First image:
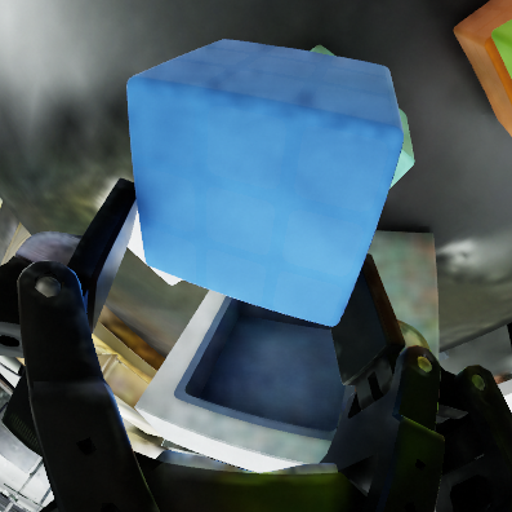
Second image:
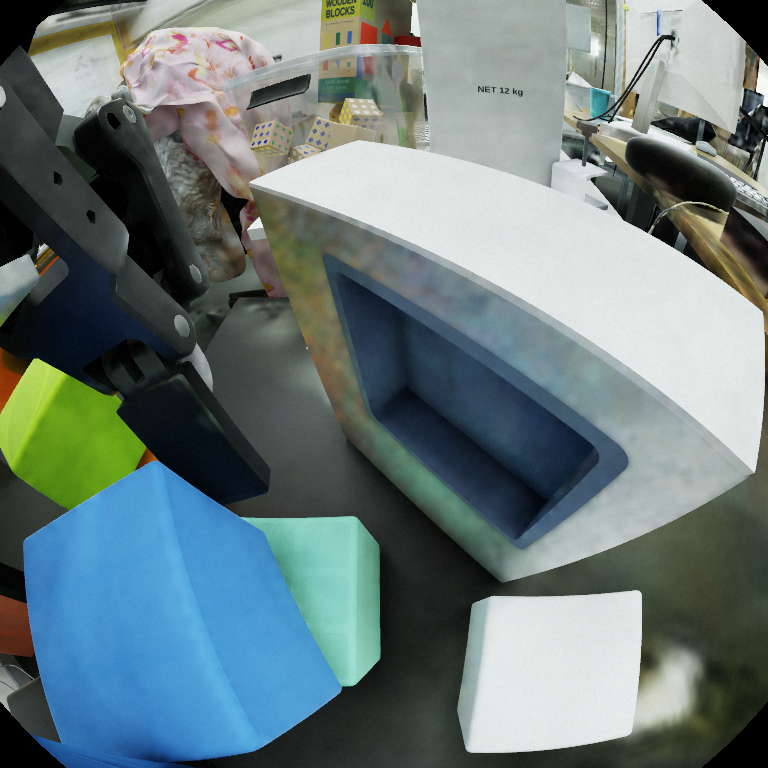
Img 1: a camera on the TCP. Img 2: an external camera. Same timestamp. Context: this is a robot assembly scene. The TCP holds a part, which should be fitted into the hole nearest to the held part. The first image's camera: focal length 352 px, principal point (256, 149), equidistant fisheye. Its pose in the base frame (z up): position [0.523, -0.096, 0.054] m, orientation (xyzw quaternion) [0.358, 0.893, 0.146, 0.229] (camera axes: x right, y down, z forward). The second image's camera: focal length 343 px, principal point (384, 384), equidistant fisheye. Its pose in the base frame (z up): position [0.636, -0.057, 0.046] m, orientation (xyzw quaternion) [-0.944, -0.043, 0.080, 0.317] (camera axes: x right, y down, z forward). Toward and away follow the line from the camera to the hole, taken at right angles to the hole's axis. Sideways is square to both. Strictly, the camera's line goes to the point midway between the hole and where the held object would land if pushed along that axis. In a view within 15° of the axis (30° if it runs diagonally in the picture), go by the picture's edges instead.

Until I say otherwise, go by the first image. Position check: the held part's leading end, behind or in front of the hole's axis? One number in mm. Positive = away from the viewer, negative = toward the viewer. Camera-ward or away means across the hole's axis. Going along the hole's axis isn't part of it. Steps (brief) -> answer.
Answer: The first image: leading end at (262, 239), hole at (276, 355)
The second image: leading end at (259, 603), hole at (441, 428)
Let g be the gap along the axis, d the offset away from the first image's camera, and s the offset to the right in the first image
s ≈ 1.9 mm
In the first image it looks 38.2 mm out along the axis: 0.54 g + 0.84 d - 0.01 s = 38.2
In the second image it looks 57.6 mm out along the axis: 0.93 g + 0.27 d + 0.26 s = 57.6
Solving: g = 59.3 mm, d = 7.4 mm
Answer: 7.4
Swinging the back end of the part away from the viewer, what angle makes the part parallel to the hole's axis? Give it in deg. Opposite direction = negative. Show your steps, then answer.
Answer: If it were straight, the part would be seen about 52° from end-on
It's seen about 48° from end-on
Its back end leans 52 - 48 = 4° toward the viewer, so its leading end points away from the viewer
Answer: 4
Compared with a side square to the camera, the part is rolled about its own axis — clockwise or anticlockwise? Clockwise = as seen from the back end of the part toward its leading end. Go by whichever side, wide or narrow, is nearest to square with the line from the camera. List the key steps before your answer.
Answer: Across its leading end, its midline runs from (183, 215) to (348, 262)
Square to the camera, that would run from (175, 227) to (349, 248)
So it's rolled about 14° clockwise
Answer: Clockwise
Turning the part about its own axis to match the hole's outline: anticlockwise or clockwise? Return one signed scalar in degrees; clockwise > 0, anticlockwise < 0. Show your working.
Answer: Across its leading end, its midline runs from (183, 215) to (348, 262)
Matched to the hole, that would run from (184, 214) to (348, 263)
So it's rolled about 1° anticlockwise
Answer: 1
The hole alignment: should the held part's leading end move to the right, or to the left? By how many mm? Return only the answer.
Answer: Left, 1.9 mm
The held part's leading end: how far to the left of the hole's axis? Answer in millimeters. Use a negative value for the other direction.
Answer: -1.9
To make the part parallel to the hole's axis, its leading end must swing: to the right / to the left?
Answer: Right
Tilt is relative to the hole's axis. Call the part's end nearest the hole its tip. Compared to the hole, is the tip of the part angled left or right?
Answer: Left.
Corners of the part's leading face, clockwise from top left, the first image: (215, 178), (357, 214), (334, 330), (140, 265)
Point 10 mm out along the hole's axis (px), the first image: (274, 342)
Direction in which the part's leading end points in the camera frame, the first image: [-0.08, 0.88, 0.47]
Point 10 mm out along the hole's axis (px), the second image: (411, 456)
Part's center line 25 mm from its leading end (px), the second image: (182, 633)
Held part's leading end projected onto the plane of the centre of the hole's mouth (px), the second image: (444, 445)
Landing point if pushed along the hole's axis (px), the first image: (278, 341)
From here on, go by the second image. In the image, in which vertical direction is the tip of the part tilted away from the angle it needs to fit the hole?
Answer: Down
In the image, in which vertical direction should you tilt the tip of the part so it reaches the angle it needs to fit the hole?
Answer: Up
